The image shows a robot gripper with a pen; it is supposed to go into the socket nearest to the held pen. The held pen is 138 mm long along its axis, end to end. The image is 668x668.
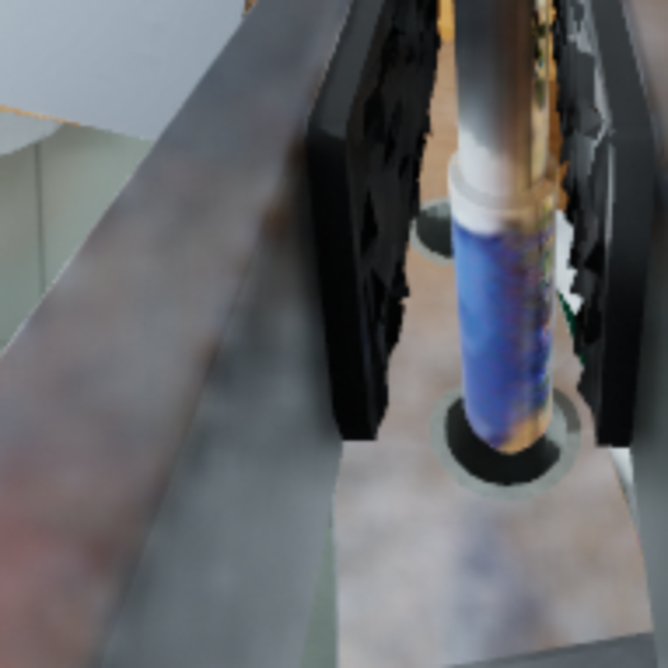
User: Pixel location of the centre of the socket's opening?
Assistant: (504, 429)
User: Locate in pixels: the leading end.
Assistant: (507, 426)
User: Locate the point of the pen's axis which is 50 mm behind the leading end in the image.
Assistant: (504, 143)
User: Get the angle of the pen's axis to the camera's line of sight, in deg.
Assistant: 35°
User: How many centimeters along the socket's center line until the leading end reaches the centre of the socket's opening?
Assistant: 0.46 cm
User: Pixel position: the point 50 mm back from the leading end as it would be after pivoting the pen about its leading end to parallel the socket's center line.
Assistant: (507, 121)
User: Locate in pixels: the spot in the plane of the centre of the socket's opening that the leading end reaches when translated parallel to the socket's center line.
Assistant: (507, 449)
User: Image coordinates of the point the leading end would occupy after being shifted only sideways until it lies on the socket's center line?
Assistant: (504, 406)
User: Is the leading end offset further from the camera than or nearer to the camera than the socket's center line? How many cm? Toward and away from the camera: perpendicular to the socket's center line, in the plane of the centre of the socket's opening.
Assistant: Nearer, 0.35 cm
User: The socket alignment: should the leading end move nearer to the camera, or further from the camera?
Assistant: Further
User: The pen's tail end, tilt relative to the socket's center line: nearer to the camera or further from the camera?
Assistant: Nearer
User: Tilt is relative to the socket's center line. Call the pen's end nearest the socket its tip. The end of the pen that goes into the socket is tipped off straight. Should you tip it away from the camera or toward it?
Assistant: toward
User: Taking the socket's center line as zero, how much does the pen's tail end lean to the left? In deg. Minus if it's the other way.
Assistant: 0
